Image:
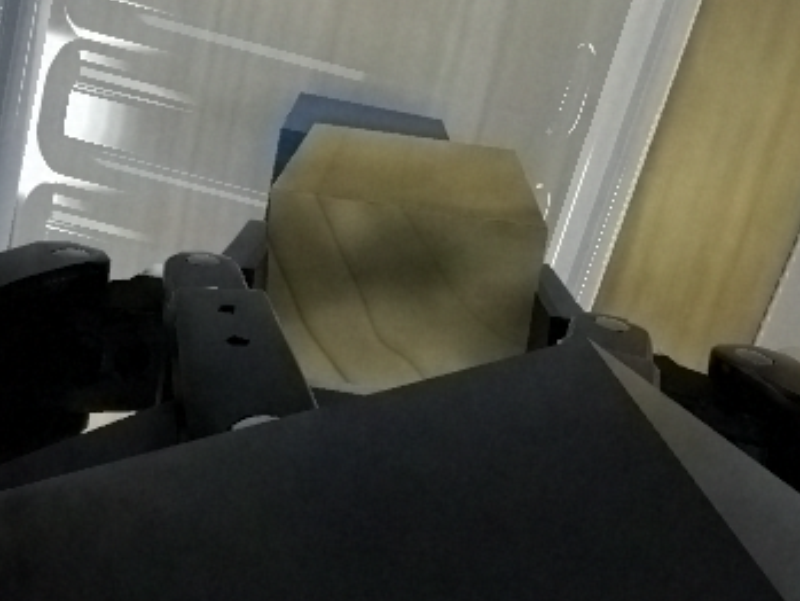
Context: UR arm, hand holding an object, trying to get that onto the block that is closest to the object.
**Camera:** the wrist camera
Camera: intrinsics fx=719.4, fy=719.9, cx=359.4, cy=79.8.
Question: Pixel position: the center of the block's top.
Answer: (352, 229)
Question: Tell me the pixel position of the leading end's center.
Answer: (401, 233)
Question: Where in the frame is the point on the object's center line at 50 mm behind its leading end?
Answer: (390, 337)
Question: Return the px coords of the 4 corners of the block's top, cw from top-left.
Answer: (279, 126), (459, 162), (421, 326), (250, 293)
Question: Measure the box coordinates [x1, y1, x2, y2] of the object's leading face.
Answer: [294, 121, 516, 342]
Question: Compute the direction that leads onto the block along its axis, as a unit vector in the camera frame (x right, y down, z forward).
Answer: [0.03, -0.19, 0.98]
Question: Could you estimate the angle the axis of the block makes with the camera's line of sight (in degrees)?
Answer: 23°
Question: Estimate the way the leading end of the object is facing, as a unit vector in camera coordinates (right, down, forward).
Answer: [0.10, -0.18, 0.98]
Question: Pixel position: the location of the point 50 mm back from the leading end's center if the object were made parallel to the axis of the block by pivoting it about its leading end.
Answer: (408, 340)
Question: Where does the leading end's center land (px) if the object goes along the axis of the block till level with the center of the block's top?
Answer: (398, 197)
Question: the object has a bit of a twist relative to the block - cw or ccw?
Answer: ccw
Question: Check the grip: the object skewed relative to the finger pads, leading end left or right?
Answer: Right
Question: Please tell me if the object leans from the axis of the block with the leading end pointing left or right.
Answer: Right
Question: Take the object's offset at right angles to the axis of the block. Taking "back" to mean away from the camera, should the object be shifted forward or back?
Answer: back
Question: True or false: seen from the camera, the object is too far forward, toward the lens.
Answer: True
